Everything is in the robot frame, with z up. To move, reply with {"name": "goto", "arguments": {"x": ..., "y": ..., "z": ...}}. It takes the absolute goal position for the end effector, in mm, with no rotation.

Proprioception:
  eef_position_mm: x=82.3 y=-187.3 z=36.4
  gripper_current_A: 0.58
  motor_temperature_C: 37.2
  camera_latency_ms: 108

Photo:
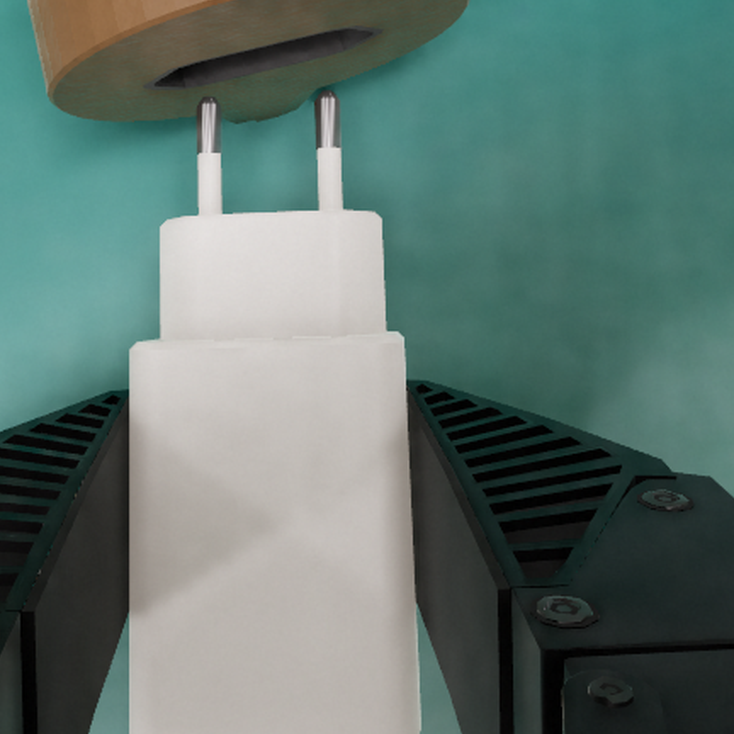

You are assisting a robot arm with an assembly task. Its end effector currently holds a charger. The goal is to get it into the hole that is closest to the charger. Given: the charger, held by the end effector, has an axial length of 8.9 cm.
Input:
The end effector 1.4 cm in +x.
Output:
{"name": "goto", "arguments": {"x": 96.3, "y": -187.3, "z": 36.4}}
